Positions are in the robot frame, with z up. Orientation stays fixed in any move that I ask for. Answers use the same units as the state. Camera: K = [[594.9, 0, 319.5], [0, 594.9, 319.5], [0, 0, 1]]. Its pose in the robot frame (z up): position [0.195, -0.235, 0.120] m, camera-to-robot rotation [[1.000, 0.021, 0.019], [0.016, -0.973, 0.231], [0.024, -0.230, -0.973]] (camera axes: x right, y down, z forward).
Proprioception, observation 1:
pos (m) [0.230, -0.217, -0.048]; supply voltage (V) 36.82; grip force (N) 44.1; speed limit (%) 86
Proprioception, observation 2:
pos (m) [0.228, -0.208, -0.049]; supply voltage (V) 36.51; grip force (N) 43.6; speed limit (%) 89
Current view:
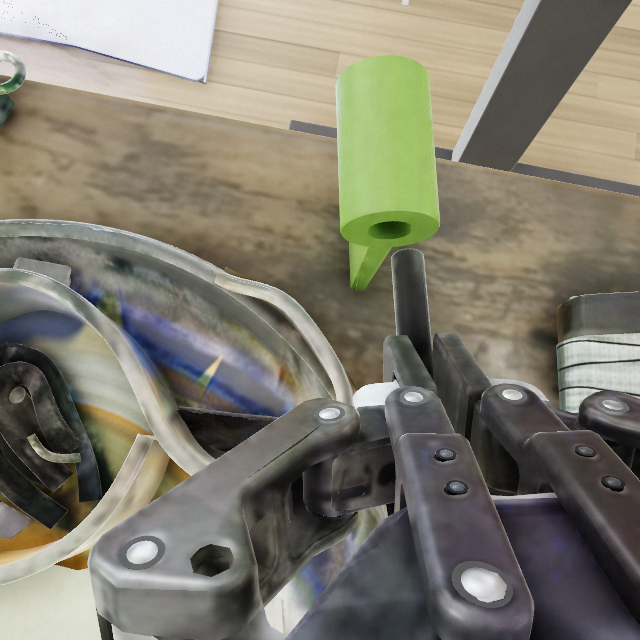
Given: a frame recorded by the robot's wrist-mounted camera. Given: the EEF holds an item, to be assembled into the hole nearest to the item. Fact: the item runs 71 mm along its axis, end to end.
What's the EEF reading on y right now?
-0.208 m
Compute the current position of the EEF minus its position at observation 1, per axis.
[-0.002, 0.009, -0.001]
